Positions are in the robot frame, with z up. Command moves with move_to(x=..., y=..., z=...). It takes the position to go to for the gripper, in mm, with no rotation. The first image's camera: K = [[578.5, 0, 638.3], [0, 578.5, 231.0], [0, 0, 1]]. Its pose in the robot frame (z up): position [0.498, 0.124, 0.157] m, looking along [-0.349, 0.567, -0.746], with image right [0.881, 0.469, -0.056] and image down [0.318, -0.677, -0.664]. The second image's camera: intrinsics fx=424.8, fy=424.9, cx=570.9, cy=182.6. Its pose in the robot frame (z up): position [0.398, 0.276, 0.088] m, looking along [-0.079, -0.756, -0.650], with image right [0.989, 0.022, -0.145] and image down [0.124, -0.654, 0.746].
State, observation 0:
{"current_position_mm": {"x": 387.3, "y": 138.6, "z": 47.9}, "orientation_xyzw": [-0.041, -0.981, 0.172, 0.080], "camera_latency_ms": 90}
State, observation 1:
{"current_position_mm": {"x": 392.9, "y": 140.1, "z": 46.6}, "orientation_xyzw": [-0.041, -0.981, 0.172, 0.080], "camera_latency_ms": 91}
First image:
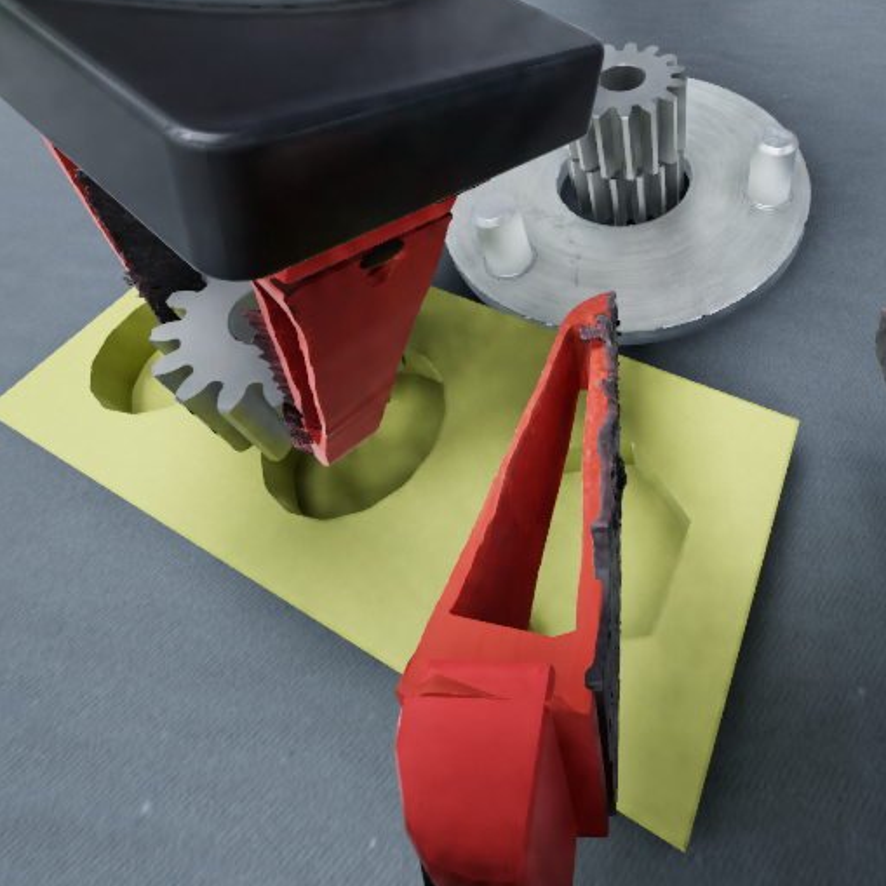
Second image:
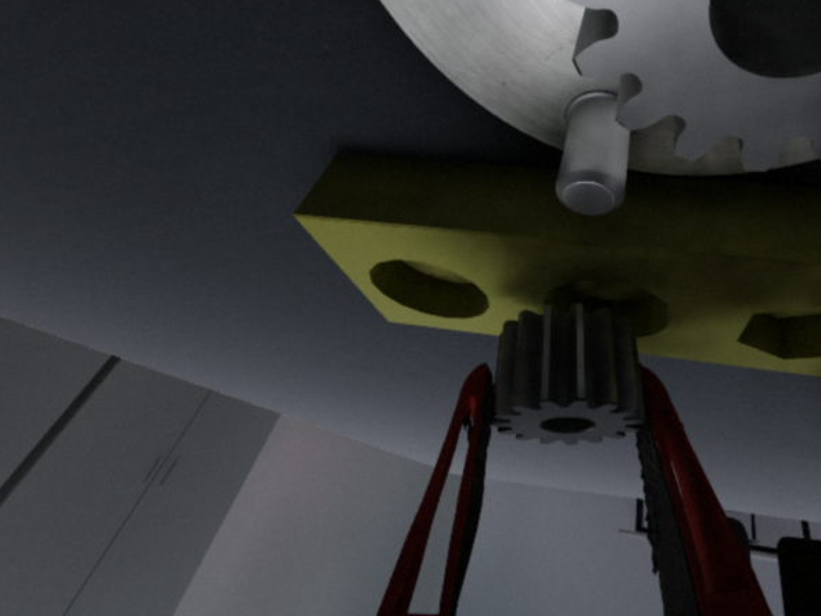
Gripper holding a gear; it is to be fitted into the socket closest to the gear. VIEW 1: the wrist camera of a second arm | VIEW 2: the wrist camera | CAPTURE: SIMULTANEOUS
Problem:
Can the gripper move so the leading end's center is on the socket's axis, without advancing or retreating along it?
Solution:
move_to(x=404.6, y=136.7, z=46.6)
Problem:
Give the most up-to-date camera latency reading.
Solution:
91 ms
